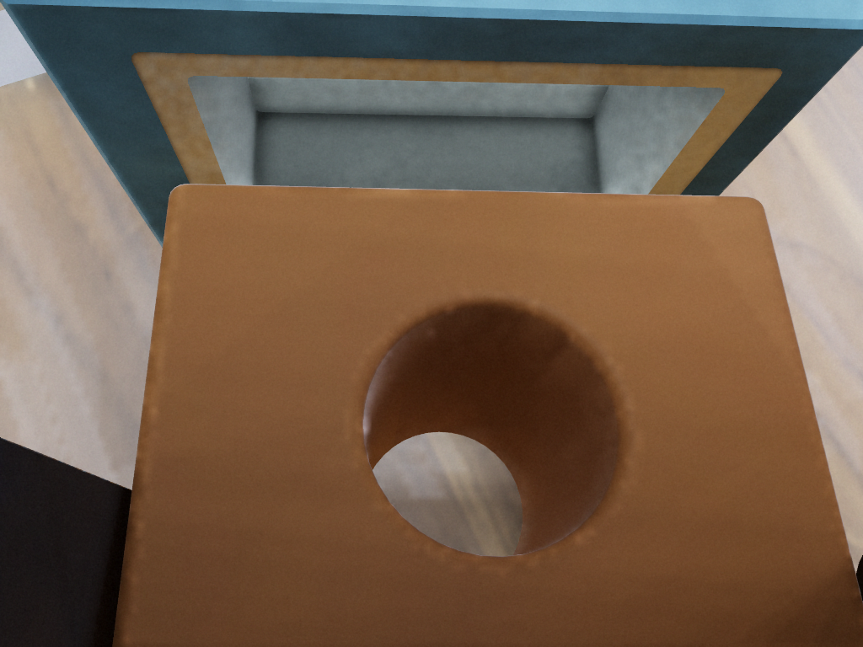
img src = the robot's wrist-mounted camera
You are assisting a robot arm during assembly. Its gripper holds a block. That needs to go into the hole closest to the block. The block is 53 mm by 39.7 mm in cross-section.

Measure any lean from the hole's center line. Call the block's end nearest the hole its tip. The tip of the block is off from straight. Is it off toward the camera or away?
away
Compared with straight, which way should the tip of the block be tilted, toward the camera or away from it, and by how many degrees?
Toward the camera, 7°
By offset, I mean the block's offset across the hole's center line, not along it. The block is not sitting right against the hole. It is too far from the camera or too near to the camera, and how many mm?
Too near to the camera, by 11.9 mm.
